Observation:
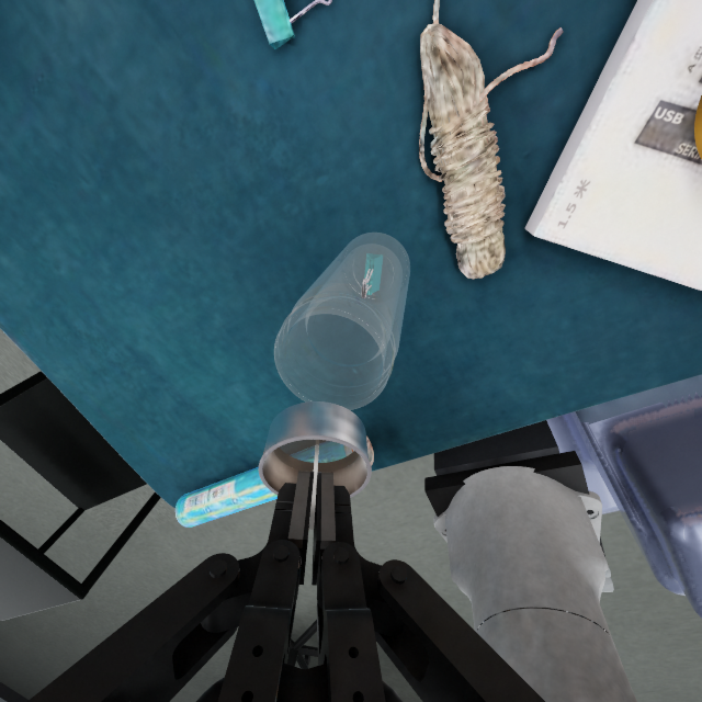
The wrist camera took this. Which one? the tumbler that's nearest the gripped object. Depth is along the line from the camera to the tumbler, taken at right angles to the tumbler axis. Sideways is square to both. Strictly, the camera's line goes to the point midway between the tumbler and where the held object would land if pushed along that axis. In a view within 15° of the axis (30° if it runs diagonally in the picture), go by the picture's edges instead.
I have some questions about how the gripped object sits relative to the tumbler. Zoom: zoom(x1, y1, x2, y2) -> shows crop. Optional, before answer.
zoom(140, 190, 530, 580)
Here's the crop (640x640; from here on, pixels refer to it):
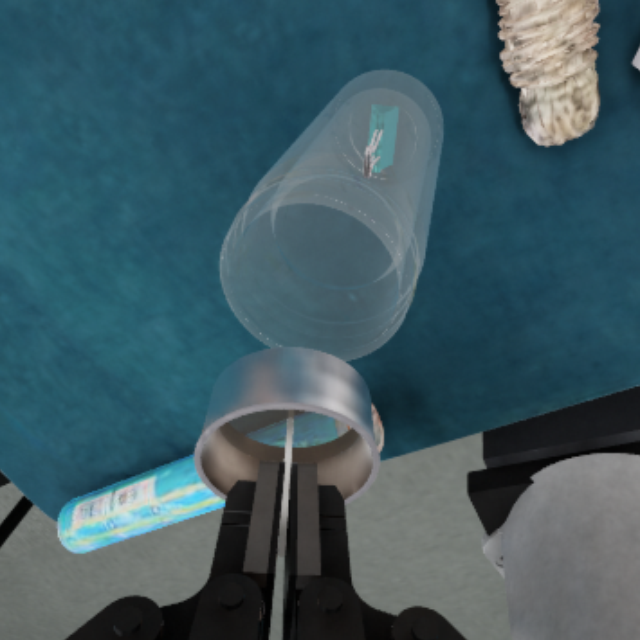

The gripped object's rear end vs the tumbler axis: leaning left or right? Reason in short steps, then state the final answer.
Leading end at [291, 403]
30 mm back along its center line: [285, 492]
If it were straight, that would be at [261, 479]
The difference has a component of 27.6 px right
At about 3.85 px/mm, that's 27.6 / 3.85 = 7.2 mm
Its rear end leans asin(7.2 / 30) = 14° that way, so its leading end points left
So: Right

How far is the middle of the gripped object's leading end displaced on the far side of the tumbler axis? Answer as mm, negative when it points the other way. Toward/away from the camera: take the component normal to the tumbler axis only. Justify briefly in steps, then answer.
Leading end at [291, 403], tumbler at [312, 284]
Gap along the axis ≈ 23.8 mm
Pushed straight in, it lands at [310, 356]
Its miss has a component of 67.1 px away from the camera
Scale that way ≈ 2.52 px/mm
Offset = 67.1 / 2.52 = 26.6 mm
So: +26.6

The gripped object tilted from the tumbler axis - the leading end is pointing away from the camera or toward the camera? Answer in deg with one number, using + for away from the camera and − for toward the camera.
-5

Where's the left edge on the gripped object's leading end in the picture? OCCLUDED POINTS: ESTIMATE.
[213, 386]

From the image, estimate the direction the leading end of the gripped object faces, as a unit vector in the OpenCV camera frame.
[-0.02, -0.60, 0.80]

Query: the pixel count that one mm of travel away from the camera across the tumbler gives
2.7
